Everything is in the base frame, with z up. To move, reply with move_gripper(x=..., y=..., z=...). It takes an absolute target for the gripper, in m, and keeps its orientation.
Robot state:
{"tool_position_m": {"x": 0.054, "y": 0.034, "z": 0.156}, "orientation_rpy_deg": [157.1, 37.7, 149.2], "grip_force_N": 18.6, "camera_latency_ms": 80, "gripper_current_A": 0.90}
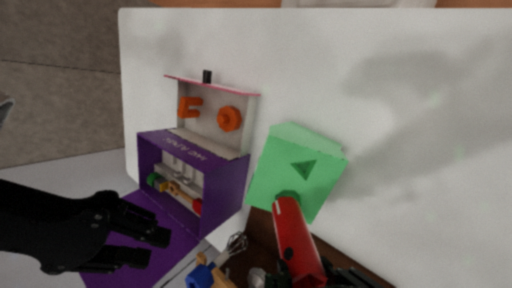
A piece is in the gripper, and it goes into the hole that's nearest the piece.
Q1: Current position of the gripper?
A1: {"x": 0.054, "y": 0.034, "z": 0.156}
